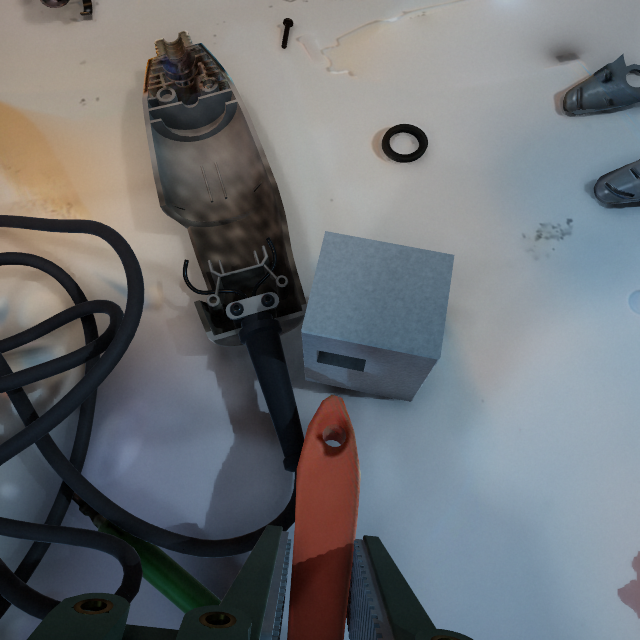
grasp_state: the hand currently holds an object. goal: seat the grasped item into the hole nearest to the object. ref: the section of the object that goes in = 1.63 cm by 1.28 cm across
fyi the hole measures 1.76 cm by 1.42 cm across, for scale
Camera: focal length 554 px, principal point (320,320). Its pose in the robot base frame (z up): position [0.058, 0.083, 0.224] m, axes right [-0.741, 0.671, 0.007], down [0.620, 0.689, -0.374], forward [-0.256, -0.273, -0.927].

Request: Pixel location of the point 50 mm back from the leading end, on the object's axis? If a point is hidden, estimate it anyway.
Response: (316,551)
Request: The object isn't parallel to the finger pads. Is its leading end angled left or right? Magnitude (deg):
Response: Right, 2°
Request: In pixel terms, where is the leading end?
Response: (334,403)
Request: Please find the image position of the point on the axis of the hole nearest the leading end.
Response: (332,400)
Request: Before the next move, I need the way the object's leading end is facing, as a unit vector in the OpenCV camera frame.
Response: [0.12, -0.80, 0.59]
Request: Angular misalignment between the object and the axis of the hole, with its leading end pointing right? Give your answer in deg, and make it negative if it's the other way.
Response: -4
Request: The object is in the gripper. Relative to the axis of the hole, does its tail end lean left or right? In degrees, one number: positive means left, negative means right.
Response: -4
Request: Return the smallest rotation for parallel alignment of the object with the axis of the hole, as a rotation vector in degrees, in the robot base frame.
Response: [-9, 12, -5]
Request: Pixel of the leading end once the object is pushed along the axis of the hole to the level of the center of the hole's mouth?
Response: (342,364)
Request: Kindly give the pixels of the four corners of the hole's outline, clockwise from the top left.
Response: (316,349), (366,359), (363,371), (316,362)
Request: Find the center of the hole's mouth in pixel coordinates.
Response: (340,361)
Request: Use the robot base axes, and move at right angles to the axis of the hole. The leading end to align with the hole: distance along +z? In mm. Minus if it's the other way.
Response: 3.3
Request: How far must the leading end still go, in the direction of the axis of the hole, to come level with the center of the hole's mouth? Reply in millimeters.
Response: 14.7 mm
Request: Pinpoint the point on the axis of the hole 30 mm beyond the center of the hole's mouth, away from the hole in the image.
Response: (323,444)
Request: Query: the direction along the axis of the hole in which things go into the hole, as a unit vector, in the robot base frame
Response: [-0.81, -0.59, 0.00]
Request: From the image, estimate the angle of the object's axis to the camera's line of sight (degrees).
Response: 62°
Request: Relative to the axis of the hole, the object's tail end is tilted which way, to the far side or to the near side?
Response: Near side
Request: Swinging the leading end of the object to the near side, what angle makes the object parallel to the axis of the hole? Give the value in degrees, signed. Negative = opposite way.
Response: 15
